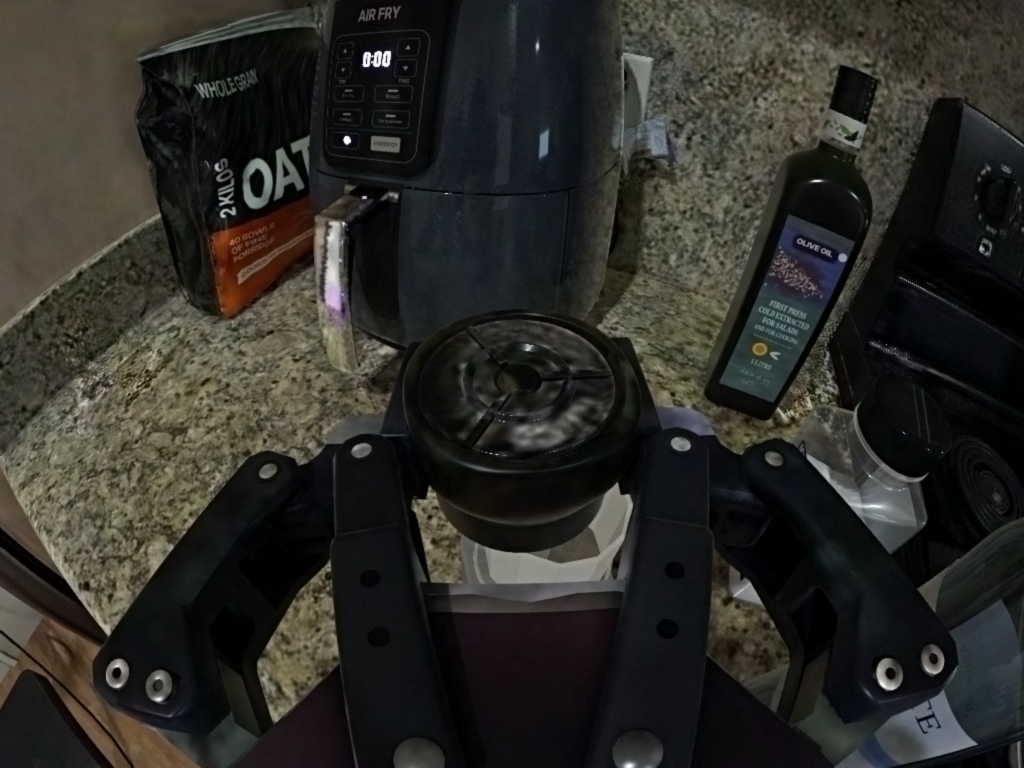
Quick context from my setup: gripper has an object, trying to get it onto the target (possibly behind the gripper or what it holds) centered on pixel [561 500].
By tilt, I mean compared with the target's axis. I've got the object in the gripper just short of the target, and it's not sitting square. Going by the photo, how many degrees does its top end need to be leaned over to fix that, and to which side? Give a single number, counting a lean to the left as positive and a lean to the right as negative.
-4.4°

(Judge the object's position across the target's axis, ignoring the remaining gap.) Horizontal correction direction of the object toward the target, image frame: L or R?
R

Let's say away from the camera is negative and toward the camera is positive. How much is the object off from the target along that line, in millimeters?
-1.5 mm

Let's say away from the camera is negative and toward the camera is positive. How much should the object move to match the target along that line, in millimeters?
+1.5 mm

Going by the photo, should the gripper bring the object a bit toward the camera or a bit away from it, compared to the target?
A bit toward the camera, 1.5 mm.
